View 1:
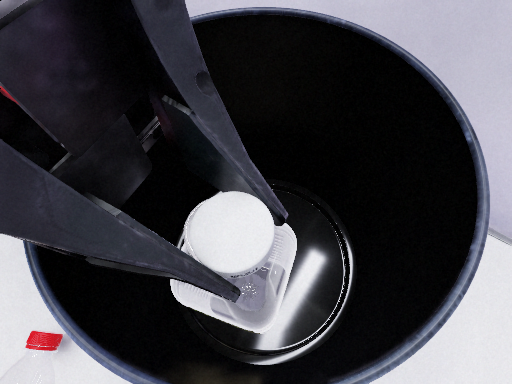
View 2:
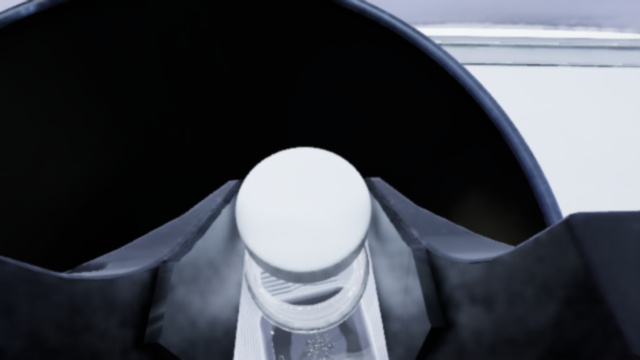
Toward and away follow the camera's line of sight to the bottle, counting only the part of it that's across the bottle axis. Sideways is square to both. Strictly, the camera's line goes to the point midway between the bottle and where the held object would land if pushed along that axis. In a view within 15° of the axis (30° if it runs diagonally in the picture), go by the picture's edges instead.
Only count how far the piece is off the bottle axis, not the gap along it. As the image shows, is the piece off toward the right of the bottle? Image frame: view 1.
Yes
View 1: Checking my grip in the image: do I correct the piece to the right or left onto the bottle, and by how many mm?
Left, 5 mm
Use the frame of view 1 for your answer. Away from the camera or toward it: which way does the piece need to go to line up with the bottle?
away
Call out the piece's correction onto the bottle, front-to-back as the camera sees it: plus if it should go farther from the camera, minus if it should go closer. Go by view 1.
+9 mm
